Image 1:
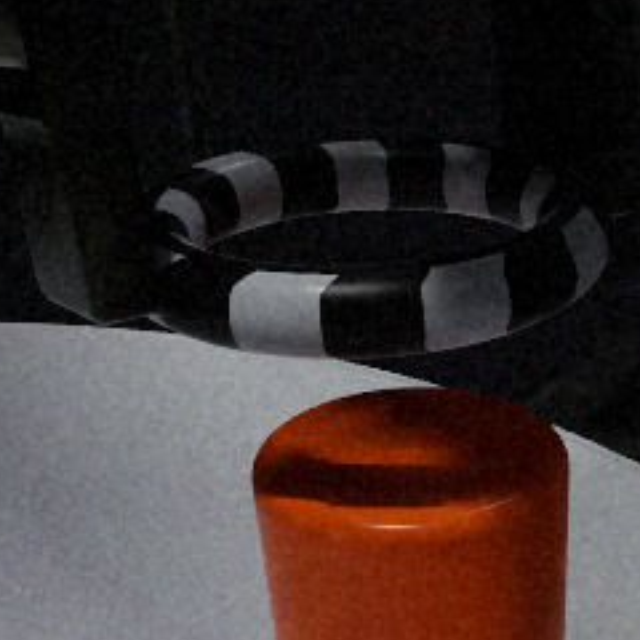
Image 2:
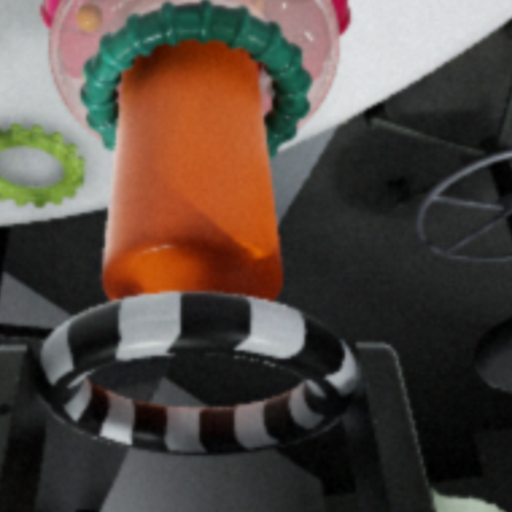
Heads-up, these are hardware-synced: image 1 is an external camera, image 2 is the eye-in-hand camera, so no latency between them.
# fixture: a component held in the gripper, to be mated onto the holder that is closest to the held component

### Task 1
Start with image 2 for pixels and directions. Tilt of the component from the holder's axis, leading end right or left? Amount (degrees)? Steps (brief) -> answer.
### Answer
Leading end at x=192, y=359
10 mm back along its center line: x=192, y=409
If it were straight, that would be at x=193, y=409
The difference has a component of 0.4 px left
At about 5.38 px/mm, that's 0.4 / 5.38 = 0.1 mm
Its rear end leans asin(0.1 / 10) = 1° that way, so its leading end points right
=> 1 degree right

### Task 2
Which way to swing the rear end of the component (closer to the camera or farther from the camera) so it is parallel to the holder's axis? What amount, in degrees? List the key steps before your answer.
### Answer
If it were straight, the component would be seen about 66° from end-on
It's seen about 66° from end-on
Its rear end leans 66 - 66 = 0°
=> 0 degrees

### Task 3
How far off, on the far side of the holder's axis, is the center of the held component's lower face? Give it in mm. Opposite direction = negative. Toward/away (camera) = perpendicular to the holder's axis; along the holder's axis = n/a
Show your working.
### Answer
Image 2: leading end at x=192, y=359, holder at x=192, y=294
Image 1: leading end at x=367, y=274, holder at x=411, y=443
Let g be the gap along the axis, d the offset away from image 2's camera, and s the offset to the right in image 2
s ≈ 0.1 mm
In image 2 it looks 12.6 mm out along the axis: 0.87 g + 0.5 d = 12.6
In image 1 it looks 21.3 mm out along the axis: 0.89 g - 0.4 d + 0.21 s = 21.3
Solving: g = 19.8 mm, d = -9.2 mm
=> -9.2
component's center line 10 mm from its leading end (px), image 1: x=361, y=195
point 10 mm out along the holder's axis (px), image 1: x=407, y=371
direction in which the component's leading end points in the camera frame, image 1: [-0.01, 0.86, 0.52]
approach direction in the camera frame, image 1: [-0.02, 0.86, 0.51]
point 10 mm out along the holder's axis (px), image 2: x=192, y=335
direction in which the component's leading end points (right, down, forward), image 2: [0.03, -0.81, 0.59]
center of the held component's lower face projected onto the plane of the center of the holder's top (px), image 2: x=192, y=273
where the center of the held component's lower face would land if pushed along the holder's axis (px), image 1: x=377, y=416

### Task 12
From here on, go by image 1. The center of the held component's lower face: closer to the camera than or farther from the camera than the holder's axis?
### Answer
farther
